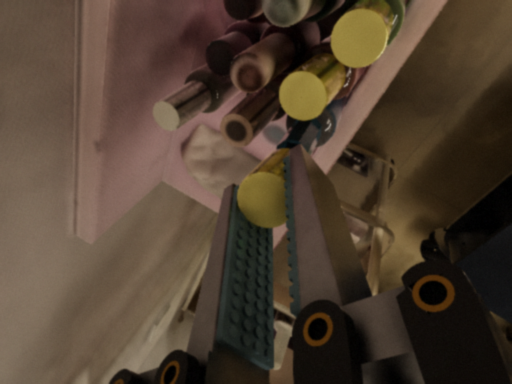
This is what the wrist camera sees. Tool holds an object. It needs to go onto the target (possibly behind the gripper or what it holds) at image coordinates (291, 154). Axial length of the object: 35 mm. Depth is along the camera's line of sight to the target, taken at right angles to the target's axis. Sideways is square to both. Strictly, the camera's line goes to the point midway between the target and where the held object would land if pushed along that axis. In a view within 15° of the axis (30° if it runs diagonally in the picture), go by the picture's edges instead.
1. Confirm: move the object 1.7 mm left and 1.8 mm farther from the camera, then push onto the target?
Not yet. Swing the object's tail end 14 degrees farther from the camera, pivoting on its leading end. Then make that move, and push it straight on.
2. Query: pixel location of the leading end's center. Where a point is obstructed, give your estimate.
(286, 171)
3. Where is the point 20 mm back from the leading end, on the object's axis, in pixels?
(275, 186)
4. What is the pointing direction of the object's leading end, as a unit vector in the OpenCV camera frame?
[0.28, -0.33, 0.90]
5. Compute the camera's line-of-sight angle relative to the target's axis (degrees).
31
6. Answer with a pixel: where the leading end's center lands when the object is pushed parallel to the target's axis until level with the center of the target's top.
(296, 153)
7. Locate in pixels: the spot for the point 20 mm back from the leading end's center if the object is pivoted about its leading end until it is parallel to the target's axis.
(271, 197)
